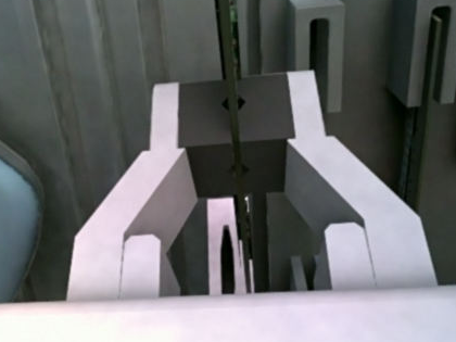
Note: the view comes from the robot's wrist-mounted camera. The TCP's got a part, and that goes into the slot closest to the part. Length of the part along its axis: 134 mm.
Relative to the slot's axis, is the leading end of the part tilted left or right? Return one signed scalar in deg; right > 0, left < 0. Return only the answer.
0
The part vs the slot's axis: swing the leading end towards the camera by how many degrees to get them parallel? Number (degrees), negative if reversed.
-5
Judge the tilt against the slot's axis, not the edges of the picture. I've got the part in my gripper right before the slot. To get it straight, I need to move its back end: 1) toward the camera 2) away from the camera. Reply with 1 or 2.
1
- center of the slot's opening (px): (227, 272)
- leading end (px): (247, 258)
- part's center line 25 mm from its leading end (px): (243, 216)
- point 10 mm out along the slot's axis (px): (225, 260)
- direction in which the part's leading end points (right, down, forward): [0.14, 0.57, 0.81]
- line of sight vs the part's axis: 27 degrees
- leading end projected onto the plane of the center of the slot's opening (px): (248, 271)
